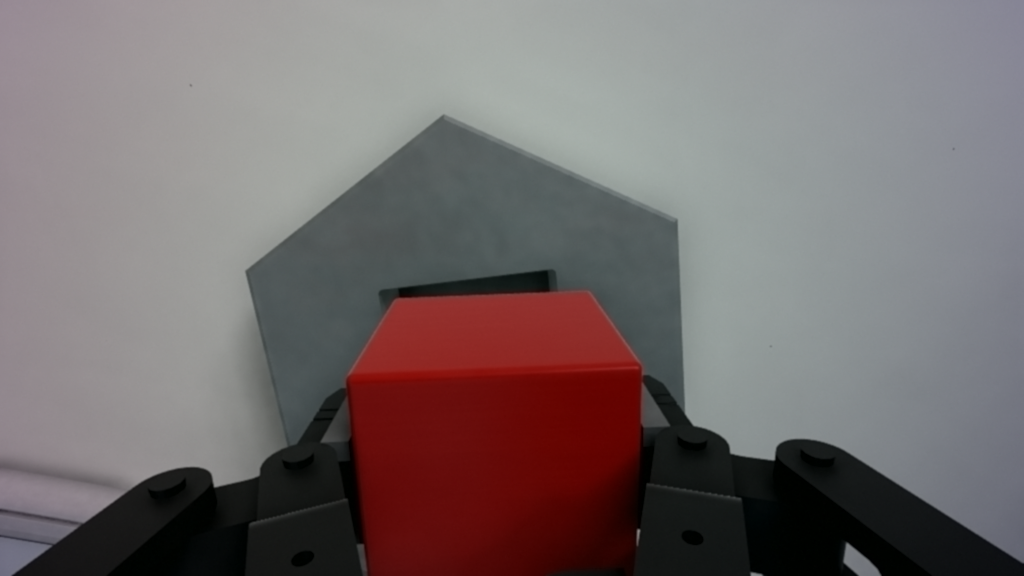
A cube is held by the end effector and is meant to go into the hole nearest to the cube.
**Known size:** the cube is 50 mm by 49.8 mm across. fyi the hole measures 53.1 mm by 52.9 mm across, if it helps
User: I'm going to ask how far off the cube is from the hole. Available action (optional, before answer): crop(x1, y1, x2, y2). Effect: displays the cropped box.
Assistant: crop(270, 136, 710, 576)
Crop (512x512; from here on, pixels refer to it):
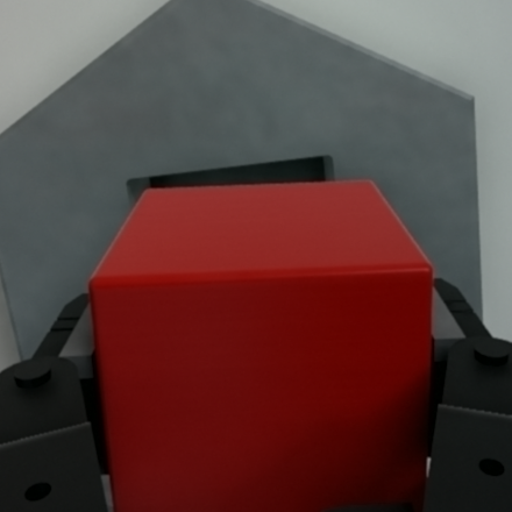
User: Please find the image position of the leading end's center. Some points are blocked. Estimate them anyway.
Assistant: (263, 289)
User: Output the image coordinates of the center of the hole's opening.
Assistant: (242, 263)
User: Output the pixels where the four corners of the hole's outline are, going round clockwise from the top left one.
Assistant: (125, 179), (332, 154), (350, 340), (158, 364)
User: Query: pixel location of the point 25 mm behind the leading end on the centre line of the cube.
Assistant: (265, 343)
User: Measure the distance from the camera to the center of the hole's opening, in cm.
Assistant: 17.2 cm
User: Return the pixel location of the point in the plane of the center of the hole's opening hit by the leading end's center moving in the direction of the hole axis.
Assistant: (262, 250)
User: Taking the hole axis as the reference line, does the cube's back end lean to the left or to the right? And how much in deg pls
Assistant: 0.2 degrees right
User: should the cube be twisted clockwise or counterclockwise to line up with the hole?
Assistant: counterclockwise
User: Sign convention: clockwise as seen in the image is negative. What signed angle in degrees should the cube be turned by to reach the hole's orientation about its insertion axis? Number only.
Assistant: 4.9
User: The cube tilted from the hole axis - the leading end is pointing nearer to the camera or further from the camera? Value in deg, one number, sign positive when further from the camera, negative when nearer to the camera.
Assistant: 0.1
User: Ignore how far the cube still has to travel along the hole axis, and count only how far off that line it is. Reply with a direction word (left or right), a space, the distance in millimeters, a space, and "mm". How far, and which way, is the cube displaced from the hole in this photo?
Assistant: right 5.2 mm
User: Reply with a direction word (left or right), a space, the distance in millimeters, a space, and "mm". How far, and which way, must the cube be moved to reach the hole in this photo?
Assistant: left 5.2 mm
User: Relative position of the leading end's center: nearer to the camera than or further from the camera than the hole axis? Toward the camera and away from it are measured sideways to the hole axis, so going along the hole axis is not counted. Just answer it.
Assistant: nearer
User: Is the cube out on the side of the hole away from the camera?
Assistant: No
